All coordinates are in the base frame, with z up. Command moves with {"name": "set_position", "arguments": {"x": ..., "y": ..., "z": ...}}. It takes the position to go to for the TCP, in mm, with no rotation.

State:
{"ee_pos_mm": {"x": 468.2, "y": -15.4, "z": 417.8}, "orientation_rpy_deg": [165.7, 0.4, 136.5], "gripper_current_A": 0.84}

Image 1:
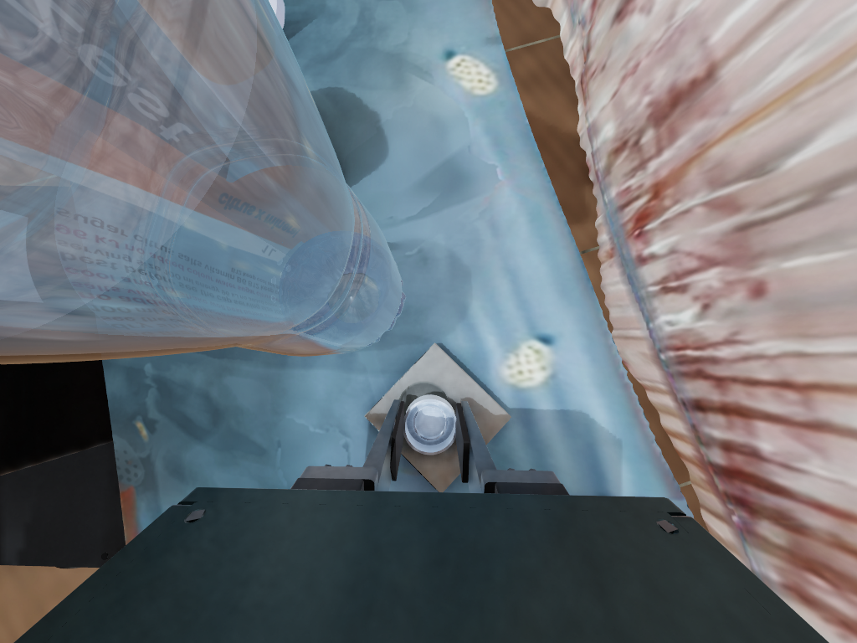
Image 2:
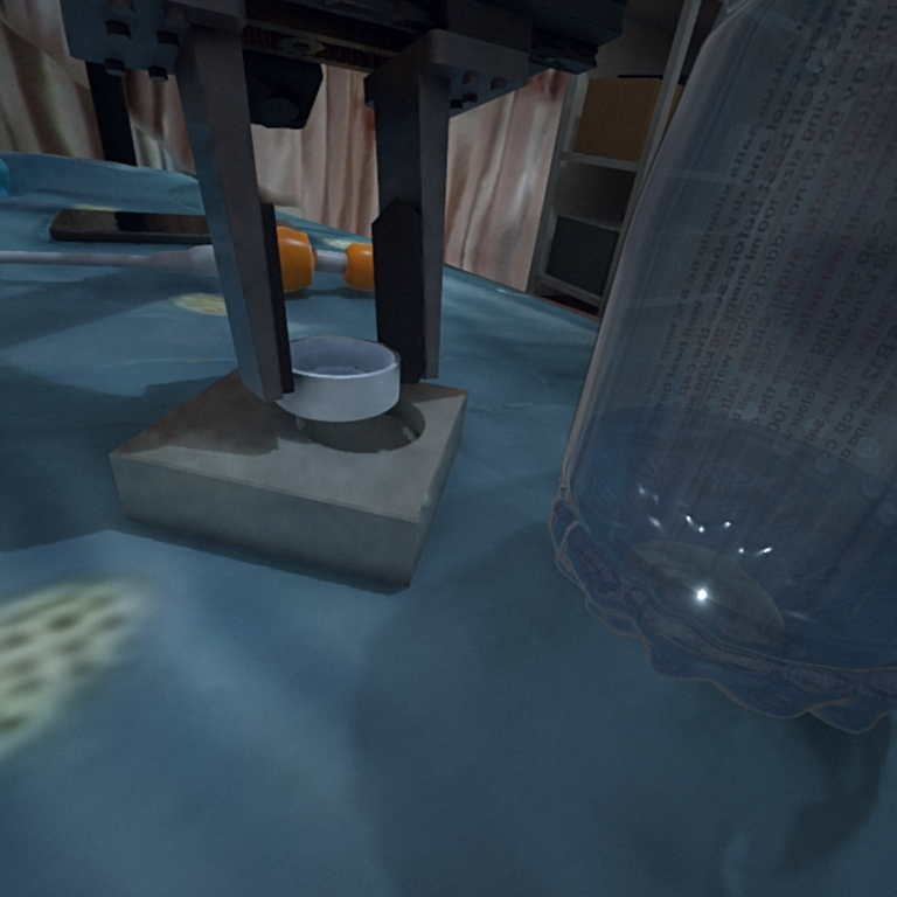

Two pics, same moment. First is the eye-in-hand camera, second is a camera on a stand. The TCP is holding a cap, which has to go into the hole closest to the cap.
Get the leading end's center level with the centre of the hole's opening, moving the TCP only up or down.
{"name": "set_position", "arguments": {"x": 468.2, "y": -15.4, "z": 413.2}}
